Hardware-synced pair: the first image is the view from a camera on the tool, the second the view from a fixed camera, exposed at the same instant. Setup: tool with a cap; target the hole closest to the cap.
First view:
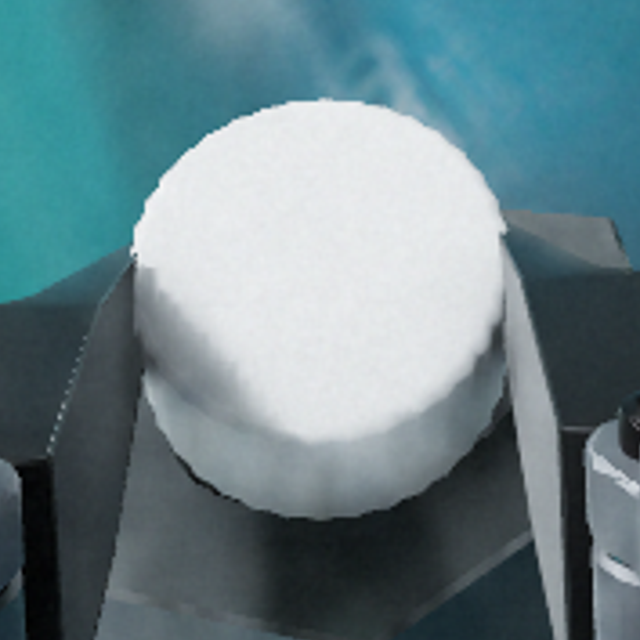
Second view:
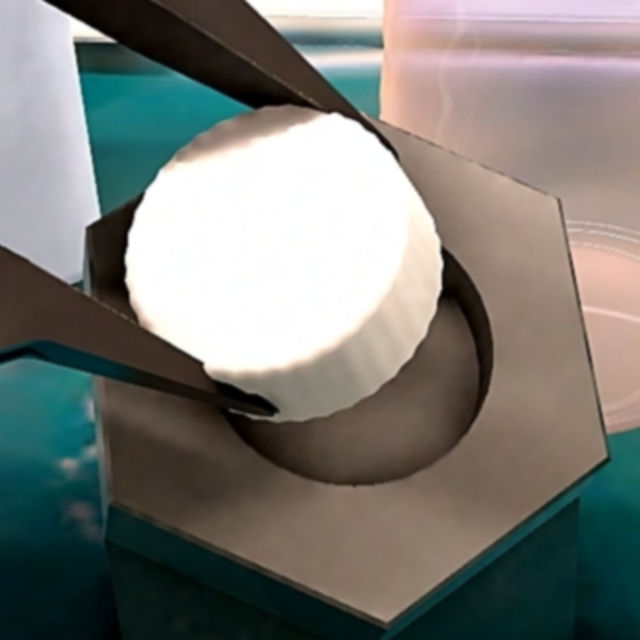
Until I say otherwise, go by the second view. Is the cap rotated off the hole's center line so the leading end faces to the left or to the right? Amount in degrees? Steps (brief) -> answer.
Leading end at [303, 285]
10 mm back along its center line: [276, 252]
If it were straight, that would be at [314, 254]
The difference has a component of 36.4 px to the left
At about 8.2 px/mm, that's 36.4 / 8.2 = 4.4 mm
Its rear end leans asin(4.4 / 10) = 26° that way, so its leading end points to the right
Answer: Right, 26°
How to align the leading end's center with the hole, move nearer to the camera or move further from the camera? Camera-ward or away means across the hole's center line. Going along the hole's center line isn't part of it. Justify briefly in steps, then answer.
The second view: leading end at [303, 285], hole at [347, 341]
The first view: leading end at [326, 337], hole at [346, 376]
Let g be the gap along the axis, d the offset away from the second view's camera, and s the offset to the right in the second view
s ≈ -7.8 mm
In the second view it looks 4.3 mm out along the axis: 0.38 g + 0.92 d + 0.04 s = 4.3
In the first view it looks 4.1 mm out along the axis: 0.82 g + 0.02 d + 0.57 s = 4.1
Solving: g = 10.4 mm, d = 0.7 mm
Answer: Nearer
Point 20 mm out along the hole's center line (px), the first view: [305, 211]
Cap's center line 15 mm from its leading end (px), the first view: [318, 253]
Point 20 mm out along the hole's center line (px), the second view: [372, 283]
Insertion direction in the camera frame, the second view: [-0.15, 0.42, 0.89]
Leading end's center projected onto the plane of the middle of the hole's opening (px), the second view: [293, 315]
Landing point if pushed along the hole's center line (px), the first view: [348, 425]
